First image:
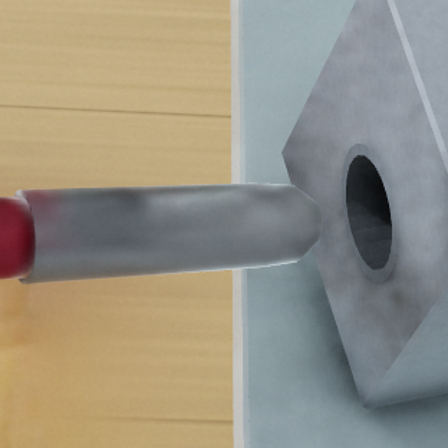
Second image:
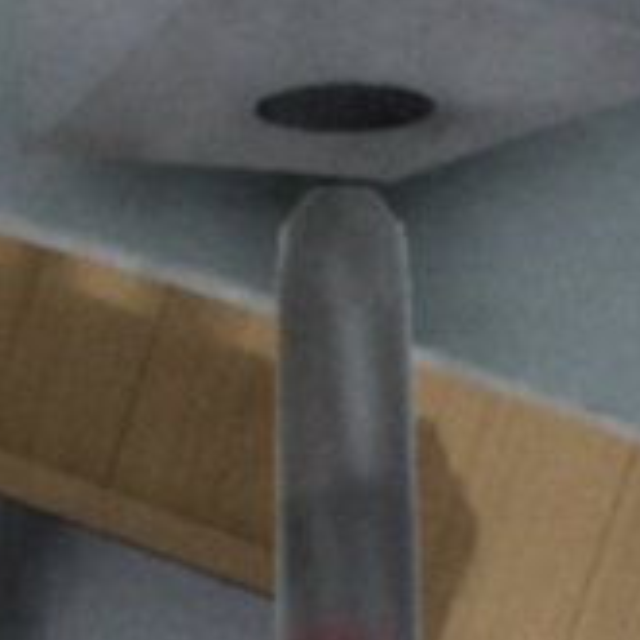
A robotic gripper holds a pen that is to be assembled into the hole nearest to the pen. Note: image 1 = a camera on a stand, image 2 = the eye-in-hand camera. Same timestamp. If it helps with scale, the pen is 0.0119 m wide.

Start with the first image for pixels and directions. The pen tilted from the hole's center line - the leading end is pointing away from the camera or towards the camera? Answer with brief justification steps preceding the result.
If it were straight, the pen would be seen about 70° from end-on
It's seen about 66° from end-on
Its tail end leans 70 - 66 = 4° towards the camera, so its leading end points away from the camera
So: away
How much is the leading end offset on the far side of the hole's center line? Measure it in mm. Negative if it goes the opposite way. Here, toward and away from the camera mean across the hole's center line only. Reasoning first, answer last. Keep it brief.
The first image: leading end at (317, 222), hole at (368, 212)
The second image: leading end at (341, 190), hole at (345, 109)
Let g be the gap along the axis, d the offset away from the first image's camera, and s the offset downward in the first image
s ≈ 0.1 mm
In the first image it looks 7.0 mm out along the axis: 0.93 g + 0.36 d = 7.0
In the second image it looks -0.4 mm across the axis (right is positive): -0.79 d + 0.61 s = -0.4
Solving: g = 7.3 mm, d = 0.6 mm
So: 0.6
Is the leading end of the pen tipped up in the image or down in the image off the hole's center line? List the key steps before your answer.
Leading end at (317, 222)
30 mm back along its center line: (103, 233)
If it were straight, that would be at (100, 258)
The difference has a component of 24.1 px up in the image
At about 7.81 px/mm, that's 24.1 / 7.81 = 3.1 mm
Its tail end leans asin(3.1 / 30) = 6° that way, so its leading end points down in the image
So: down
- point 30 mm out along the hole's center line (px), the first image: (155, 248)
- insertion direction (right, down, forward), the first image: [0.91, -0.16, 0.39]
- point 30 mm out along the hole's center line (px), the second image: (350, 451)
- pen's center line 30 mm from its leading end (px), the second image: (347, 536)
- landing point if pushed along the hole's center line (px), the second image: (340, 110)
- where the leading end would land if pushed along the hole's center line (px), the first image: (367, 213)
